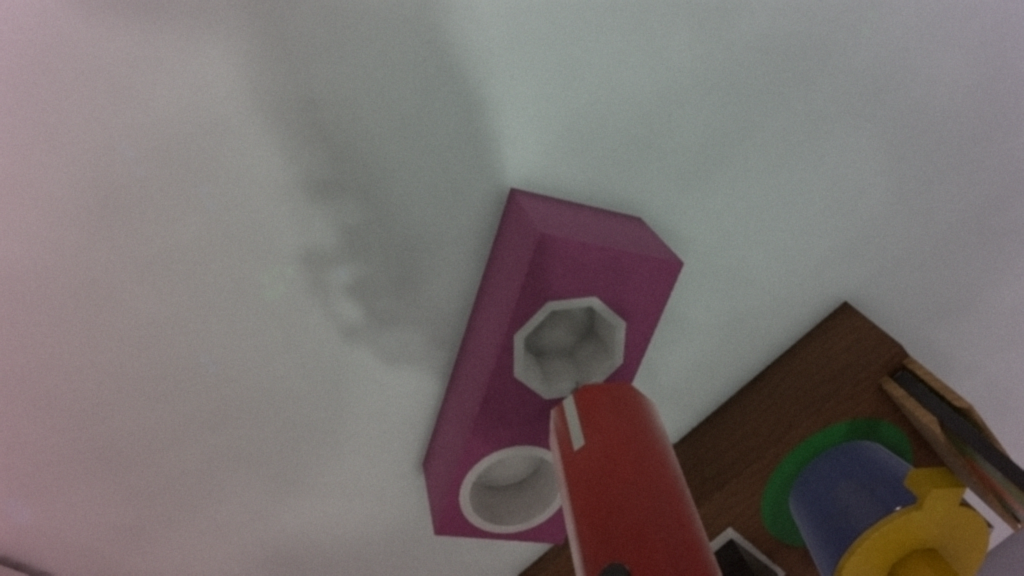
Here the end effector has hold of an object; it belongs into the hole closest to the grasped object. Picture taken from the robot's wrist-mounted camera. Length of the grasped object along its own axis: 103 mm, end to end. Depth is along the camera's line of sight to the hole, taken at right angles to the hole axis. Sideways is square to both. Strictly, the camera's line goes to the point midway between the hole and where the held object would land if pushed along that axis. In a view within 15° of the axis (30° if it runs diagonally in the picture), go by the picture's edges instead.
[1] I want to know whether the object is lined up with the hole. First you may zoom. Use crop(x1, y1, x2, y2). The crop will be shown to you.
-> crop(360, 206, 730, 576)
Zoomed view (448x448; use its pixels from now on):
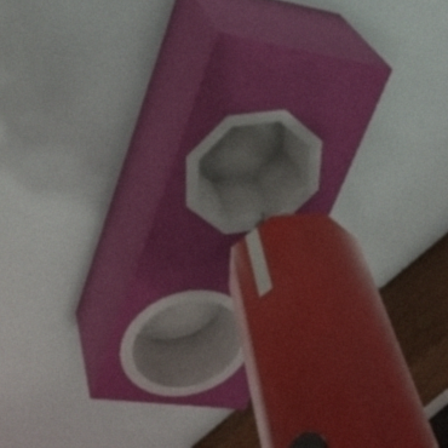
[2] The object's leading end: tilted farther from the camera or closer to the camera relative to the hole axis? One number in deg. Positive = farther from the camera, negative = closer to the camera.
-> -2
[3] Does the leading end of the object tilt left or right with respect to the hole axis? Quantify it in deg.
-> 8° right
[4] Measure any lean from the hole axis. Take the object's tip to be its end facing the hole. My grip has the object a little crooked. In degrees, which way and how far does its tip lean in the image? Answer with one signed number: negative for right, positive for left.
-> -8°
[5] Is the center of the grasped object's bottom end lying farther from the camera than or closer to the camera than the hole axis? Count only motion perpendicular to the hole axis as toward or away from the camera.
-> farther
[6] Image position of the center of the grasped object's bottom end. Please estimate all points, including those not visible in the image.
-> x=282, y=225
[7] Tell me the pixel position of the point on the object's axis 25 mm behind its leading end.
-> x=300, y=289
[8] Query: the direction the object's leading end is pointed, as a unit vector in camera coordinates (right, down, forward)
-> [-0.10, -0.55, 0.83]
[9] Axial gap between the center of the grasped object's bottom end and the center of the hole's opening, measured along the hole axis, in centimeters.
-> 2.4 cm
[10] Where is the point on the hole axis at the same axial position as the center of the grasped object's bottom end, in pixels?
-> x=277, y=218
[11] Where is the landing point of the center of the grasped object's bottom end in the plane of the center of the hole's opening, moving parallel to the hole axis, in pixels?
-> x=258, y=180
